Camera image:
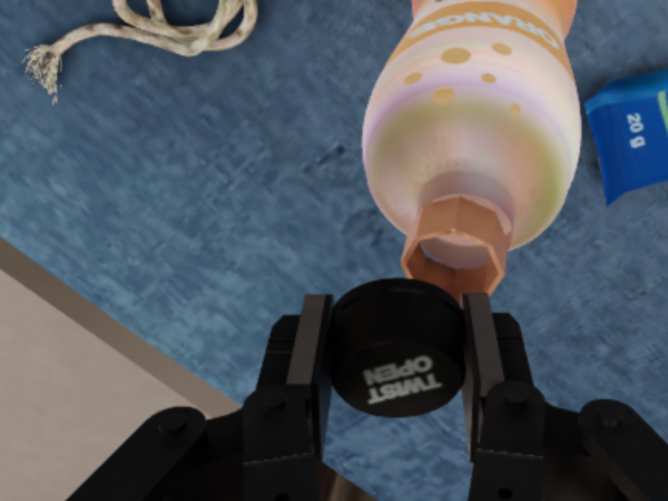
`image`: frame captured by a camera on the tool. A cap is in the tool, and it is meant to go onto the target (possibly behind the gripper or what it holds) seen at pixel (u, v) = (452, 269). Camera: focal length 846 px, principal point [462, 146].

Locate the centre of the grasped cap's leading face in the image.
[396, 322]
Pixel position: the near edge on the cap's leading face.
[406, 277]
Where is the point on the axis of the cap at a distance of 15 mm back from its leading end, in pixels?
[396, 374]
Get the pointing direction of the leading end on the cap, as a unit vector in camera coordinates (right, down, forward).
[-0.06, -0.63, 0.77]
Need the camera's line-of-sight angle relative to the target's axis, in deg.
42 deg
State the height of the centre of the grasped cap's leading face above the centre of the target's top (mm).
19 mm
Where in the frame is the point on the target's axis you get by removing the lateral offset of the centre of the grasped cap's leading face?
[442, 322]
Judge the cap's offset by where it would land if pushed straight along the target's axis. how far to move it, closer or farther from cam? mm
closer, 3 mm
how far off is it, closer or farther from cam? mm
farther, 3 mm
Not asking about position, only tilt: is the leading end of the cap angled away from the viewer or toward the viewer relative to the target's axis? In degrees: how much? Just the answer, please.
toward, 4 deg
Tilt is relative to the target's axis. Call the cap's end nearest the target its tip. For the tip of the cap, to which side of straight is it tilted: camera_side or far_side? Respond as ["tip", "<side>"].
["tip", "camera_side"]
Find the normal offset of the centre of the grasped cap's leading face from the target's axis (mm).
11 mm
